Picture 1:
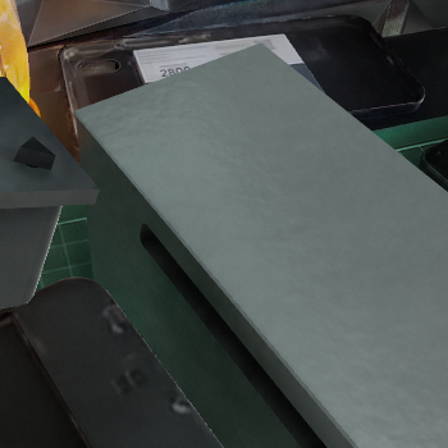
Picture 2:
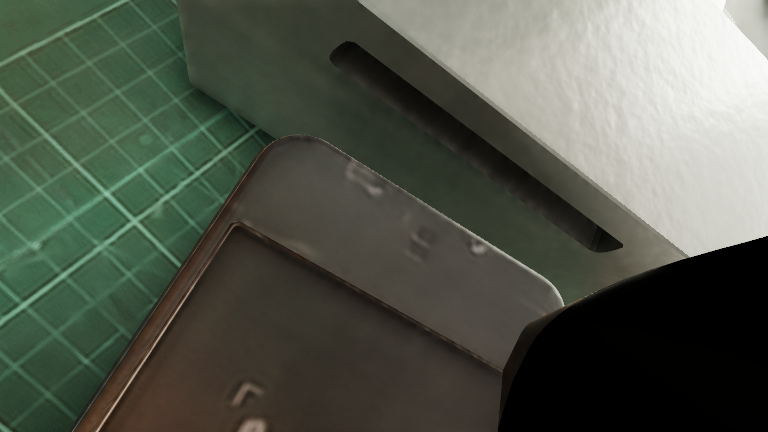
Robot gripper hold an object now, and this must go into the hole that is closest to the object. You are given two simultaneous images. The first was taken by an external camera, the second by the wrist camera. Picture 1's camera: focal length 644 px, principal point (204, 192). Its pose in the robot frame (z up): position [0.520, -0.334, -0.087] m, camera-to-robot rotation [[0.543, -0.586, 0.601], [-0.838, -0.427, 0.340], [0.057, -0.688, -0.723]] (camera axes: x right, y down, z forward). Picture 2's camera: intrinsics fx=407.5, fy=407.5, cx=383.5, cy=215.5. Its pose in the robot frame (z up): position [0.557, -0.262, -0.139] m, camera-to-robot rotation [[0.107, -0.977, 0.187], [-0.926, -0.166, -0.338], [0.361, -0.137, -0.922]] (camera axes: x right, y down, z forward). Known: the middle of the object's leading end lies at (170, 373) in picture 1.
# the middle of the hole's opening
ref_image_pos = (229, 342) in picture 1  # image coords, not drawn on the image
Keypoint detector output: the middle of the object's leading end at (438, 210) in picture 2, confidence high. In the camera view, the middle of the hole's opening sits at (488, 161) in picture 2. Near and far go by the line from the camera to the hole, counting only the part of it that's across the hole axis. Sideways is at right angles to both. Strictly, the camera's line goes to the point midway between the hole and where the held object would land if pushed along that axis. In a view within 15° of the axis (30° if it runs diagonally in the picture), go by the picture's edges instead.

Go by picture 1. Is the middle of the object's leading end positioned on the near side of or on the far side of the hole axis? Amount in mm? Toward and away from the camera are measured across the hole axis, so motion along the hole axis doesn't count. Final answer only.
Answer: 5.6 mm to the far side
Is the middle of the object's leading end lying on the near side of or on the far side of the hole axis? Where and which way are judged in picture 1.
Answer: Far side
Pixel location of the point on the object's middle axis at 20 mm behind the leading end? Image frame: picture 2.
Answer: (393, 303)
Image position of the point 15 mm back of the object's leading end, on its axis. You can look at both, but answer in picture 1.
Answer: (106, 412)
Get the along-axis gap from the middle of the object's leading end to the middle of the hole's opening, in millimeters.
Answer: 12.6
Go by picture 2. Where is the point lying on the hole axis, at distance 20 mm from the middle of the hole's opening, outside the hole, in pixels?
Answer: (447, 249)
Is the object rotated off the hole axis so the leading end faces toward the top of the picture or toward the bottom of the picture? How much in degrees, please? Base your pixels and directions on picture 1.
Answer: 0.1° down
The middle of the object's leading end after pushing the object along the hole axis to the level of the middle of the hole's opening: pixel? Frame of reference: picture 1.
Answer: (219, 344)
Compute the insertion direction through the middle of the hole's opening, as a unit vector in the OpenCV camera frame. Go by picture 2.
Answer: [0.45, -0.84, 0.30]
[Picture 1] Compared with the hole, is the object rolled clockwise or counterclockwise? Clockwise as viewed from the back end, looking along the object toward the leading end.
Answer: Counterclockwise
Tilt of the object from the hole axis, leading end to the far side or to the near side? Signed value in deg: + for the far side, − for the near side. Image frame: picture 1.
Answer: -0.3
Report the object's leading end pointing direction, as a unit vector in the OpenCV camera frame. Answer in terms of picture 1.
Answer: [0.82, -0.39, 0.42]
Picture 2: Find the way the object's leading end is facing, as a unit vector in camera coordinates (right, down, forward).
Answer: [0.45, -0.84, 0.30]
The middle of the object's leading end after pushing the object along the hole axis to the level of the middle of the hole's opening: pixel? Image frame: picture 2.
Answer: (463, 159)
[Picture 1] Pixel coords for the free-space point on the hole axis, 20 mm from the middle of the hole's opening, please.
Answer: (147, 392)
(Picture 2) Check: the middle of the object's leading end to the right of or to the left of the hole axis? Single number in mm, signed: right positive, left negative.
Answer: -4.6
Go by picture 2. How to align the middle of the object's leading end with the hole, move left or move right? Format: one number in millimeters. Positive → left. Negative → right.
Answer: -4.6
